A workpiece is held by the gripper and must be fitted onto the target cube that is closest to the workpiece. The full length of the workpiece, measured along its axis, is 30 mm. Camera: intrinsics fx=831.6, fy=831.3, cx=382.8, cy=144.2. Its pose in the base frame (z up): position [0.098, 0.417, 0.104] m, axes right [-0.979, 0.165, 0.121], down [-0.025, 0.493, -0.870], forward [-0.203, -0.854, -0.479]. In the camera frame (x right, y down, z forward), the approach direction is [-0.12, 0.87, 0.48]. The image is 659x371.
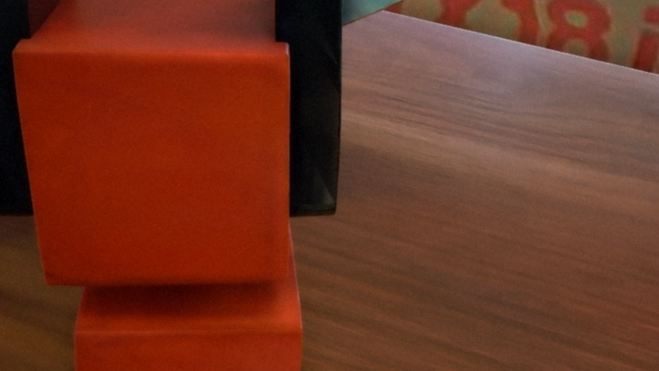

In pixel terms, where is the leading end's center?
(180, 223)
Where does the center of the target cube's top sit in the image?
(194, 260)
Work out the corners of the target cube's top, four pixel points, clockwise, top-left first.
(101, 202), (289, 204), (304, 330), (71, 335)
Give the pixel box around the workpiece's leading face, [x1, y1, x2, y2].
[43, 173, 288, 289]
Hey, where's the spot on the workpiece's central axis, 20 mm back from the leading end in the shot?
(172, 89)
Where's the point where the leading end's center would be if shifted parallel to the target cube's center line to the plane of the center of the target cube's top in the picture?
(180, 264)
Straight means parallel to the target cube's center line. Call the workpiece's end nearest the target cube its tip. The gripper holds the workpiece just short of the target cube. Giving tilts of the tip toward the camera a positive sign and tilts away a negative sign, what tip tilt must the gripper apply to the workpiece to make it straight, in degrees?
-3°
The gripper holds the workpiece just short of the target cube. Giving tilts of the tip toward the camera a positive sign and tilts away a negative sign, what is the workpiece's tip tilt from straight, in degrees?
+3°
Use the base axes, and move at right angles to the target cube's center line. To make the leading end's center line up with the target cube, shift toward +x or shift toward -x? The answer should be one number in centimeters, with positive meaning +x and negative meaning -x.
-0.2
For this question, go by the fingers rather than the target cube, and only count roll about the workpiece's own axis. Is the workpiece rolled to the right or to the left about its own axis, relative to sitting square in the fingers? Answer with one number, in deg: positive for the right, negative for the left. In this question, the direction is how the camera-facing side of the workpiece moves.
0
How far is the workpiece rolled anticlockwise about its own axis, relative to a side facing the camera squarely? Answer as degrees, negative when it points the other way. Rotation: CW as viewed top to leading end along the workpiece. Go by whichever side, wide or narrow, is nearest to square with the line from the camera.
-8
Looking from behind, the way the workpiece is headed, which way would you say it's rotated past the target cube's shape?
Clockwise.
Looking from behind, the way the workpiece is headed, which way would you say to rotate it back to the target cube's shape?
Counterclockwise.
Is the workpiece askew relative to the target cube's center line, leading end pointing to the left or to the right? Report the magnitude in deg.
Right, 3 deg
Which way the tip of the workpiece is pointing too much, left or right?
It points too much to the right.
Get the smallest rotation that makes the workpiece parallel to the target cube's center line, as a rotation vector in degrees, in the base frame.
[-3, -3, 0]
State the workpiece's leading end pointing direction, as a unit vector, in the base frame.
[-0.06, 0.05, -1.00]
